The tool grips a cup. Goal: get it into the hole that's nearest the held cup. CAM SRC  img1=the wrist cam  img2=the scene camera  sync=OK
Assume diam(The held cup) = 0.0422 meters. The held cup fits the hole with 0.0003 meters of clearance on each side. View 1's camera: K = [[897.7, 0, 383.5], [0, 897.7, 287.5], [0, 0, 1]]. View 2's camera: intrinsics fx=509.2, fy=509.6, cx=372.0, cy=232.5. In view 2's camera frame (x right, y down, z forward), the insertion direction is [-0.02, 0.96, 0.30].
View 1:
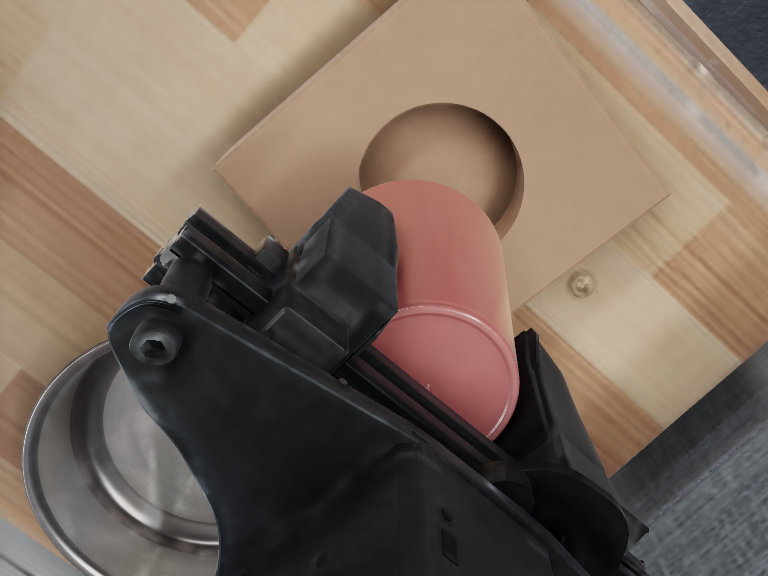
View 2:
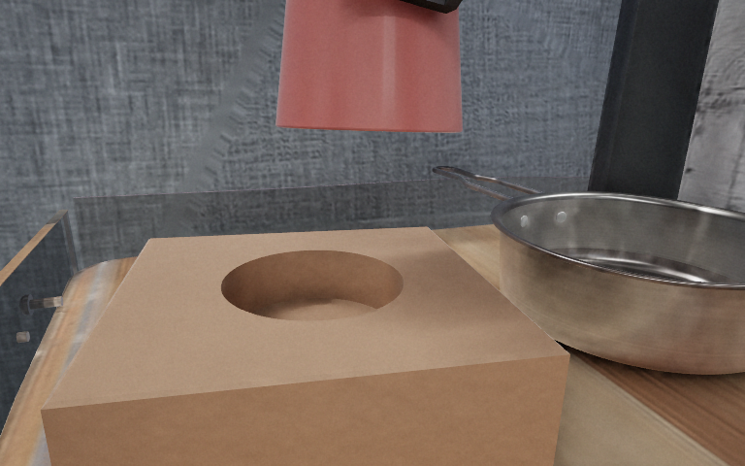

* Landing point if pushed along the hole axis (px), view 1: (407, 226)
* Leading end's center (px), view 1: (409, 269)
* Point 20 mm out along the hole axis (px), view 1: (444, 206)
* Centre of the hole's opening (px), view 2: (314, 279)

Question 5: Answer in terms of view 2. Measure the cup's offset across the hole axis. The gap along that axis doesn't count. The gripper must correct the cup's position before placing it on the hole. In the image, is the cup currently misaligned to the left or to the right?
To the right

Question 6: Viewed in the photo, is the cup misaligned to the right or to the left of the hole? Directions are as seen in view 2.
Right
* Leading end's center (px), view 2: (369, 129)

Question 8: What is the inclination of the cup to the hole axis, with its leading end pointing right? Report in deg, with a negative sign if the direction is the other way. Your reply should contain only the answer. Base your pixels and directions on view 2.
-1

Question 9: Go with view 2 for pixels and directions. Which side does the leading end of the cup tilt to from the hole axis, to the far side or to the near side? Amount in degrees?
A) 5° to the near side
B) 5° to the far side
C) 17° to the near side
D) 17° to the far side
A

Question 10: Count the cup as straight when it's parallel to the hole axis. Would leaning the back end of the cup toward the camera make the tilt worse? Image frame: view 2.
No
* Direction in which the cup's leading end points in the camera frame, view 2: [-0.03, 0.98, 0.21]
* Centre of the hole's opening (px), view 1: (440, 187)

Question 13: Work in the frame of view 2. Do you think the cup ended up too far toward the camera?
No

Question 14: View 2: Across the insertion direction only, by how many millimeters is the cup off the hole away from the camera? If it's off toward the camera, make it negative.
+5 mm
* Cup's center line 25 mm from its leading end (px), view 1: (416, 318)
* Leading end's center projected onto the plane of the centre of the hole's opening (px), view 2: (366, 272)
